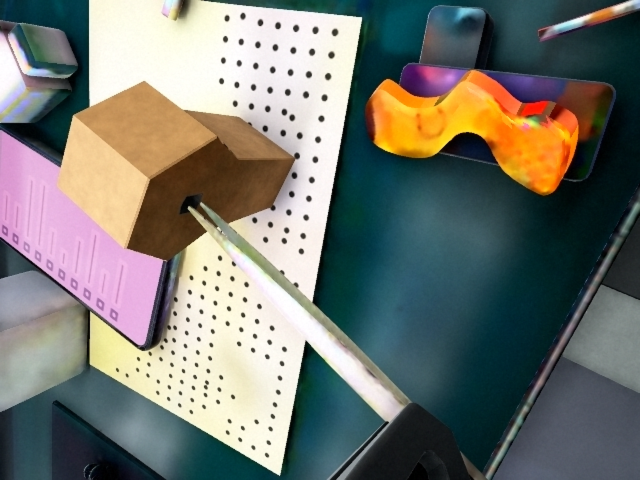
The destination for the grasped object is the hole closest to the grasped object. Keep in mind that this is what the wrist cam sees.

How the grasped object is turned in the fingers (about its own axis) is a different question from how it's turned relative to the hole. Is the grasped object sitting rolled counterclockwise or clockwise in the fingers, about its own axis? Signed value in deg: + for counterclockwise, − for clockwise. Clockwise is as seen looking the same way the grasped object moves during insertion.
1

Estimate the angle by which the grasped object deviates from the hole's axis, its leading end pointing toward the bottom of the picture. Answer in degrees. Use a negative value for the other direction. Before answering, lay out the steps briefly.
Leading end at (194, 204)
50 mm back along its center line: (305, 318)
If it were straight, that would be at (314, 304)
The difference has a component of 16.4 px toward the bottom of the picture
At about 3.45 px/mm, that's 16.4 / 3.45 = 4.8 mm
Its rear end leans asin(4.8 / 50) = 6° that way, so its leading end points toward the top of the picture
Answer: -6

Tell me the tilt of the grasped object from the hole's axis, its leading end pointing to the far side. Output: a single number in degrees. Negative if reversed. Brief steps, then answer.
If it were straight, the grasped object would be seen about 60° from end-on
It's seen about 67° from end-on
Its rear end leans 67 - 60 = 7° to the far side, so its leading end points to the near side
Answer: -7

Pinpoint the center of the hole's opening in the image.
(190, 204)

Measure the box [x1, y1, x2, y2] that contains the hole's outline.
[179, 193, 201, 214]

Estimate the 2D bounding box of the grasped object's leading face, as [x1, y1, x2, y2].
[186, 200, 202, 208]

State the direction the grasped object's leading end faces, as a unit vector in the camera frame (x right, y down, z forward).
[-0.71, -0.69, 0.17]

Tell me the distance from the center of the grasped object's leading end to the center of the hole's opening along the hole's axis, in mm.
1.5

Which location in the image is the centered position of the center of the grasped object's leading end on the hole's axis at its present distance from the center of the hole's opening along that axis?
(193, 206)

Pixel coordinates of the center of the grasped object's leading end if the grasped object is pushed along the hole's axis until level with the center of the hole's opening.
(191, 202)
